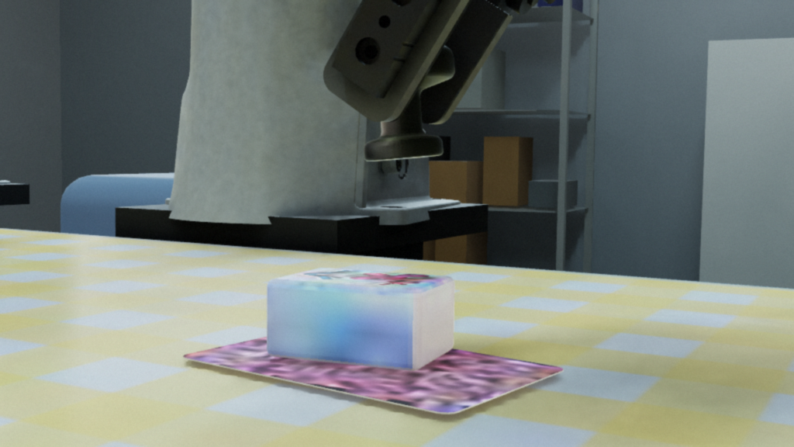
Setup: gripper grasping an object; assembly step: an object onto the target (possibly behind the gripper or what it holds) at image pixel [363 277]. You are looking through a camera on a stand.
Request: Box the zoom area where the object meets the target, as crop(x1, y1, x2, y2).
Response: crop(170, 0, 580, 410)
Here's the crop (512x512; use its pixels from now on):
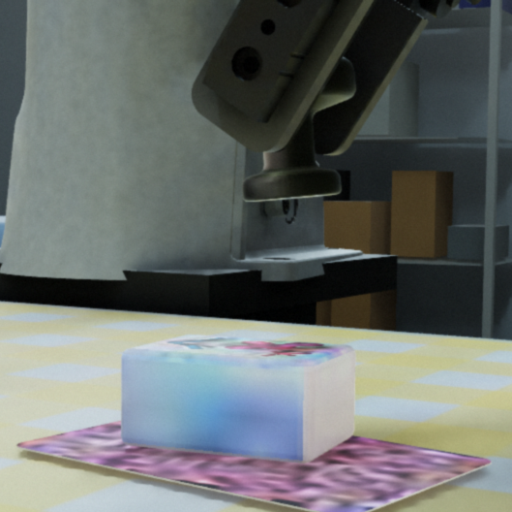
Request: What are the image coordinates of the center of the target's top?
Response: [241, 346]
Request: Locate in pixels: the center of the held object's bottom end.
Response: [292, 198]
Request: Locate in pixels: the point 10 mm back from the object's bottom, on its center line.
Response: [288, 151]
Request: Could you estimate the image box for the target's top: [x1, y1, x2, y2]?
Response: [118, 332, 358, 362]
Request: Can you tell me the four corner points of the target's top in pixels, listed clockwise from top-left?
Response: [118, 348], [183, 332], [358, 344], [310, 362]
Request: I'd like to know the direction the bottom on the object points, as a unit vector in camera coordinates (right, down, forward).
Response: [0.08, 1.00, 0.05]
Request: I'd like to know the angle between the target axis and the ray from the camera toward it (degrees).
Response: 82
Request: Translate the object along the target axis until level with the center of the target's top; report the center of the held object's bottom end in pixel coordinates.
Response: [290, 344]
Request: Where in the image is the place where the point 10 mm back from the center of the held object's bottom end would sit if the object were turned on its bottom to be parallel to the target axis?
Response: [293, 151]
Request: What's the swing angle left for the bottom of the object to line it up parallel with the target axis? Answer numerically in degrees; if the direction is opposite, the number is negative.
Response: 6
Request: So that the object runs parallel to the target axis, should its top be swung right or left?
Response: Right
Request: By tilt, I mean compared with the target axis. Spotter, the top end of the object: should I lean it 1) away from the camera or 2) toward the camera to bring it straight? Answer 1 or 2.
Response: 2
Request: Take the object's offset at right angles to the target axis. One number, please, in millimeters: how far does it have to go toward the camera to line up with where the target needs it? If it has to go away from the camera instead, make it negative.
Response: +4.3 mm
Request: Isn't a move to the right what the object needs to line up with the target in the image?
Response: No
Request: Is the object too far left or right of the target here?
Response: right
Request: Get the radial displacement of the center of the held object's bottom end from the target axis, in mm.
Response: 11.3
